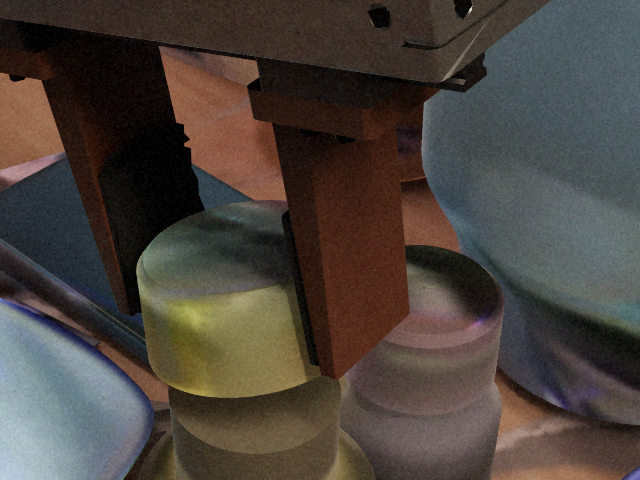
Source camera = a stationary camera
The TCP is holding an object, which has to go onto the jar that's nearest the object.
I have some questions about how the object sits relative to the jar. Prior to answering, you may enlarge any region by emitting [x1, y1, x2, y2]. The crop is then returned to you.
[160, 180, 460, 480]
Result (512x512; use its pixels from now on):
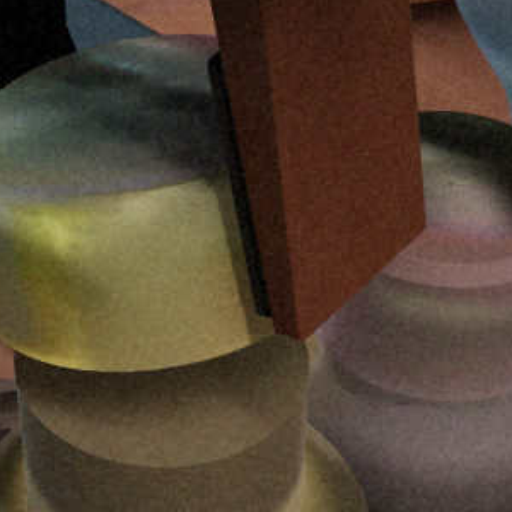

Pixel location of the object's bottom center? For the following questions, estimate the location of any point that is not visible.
(161, 267)

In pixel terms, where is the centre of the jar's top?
(162, 357)

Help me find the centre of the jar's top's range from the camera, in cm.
31.5 cm

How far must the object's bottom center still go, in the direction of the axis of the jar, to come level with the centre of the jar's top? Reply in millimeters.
7.8 mm

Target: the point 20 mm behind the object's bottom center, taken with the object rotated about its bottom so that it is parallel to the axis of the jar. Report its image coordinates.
(159, 146)

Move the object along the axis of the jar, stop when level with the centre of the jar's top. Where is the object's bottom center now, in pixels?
(162, 312)

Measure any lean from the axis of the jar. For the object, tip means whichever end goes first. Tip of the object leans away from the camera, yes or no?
No

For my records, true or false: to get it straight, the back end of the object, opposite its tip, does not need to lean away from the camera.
True

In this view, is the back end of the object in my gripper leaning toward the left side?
Yes

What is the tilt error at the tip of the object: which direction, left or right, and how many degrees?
Right, 7°

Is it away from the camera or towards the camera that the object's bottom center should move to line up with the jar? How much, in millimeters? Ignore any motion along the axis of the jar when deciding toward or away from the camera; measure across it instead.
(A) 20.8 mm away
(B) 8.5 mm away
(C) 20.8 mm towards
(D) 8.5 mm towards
D

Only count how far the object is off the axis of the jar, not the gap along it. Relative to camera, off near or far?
Far
